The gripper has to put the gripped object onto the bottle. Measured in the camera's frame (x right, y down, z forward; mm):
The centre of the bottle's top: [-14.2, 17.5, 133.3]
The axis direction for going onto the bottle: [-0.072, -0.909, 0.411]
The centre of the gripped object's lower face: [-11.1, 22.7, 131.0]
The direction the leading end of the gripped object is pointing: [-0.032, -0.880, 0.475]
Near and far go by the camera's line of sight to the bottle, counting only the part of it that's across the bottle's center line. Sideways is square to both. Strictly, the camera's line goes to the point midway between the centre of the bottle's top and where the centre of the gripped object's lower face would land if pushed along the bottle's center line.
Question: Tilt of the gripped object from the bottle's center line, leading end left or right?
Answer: right

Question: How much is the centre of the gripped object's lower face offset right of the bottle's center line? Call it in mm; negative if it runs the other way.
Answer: 2.6

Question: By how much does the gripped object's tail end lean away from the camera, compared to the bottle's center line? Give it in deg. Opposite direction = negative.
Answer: -4
